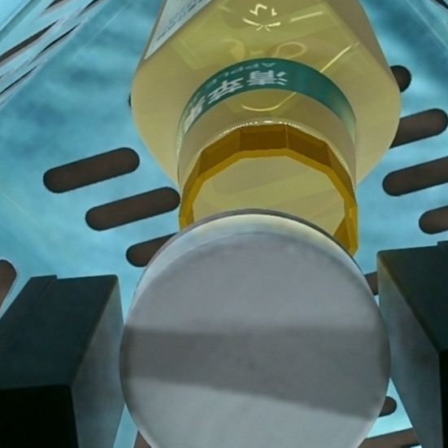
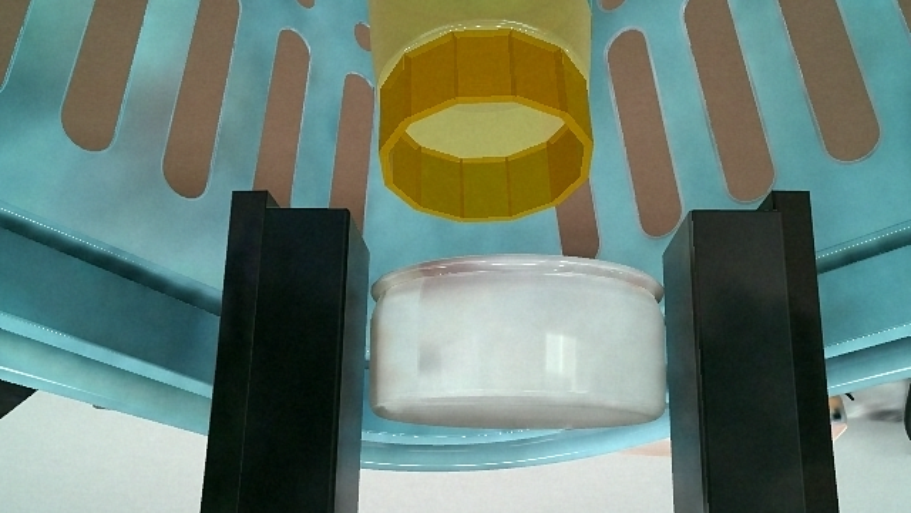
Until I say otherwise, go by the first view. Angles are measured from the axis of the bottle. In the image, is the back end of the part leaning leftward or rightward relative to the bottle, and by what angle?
Rightward, 2°
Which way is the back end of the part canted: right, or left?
It's canted right.
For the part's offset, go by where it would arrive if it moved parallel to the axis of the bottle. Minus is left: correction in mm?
2.8 mm
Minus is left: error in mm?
-2.8 mm
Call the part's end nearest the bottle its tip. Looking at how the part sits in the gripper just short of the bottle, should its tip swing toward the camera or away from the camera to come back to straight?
Its tip should swing 15° toward the camera.
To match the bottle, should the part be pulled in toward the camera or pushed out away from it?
Pulled in
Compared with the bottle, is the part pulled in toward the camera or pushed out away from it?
Pushed out
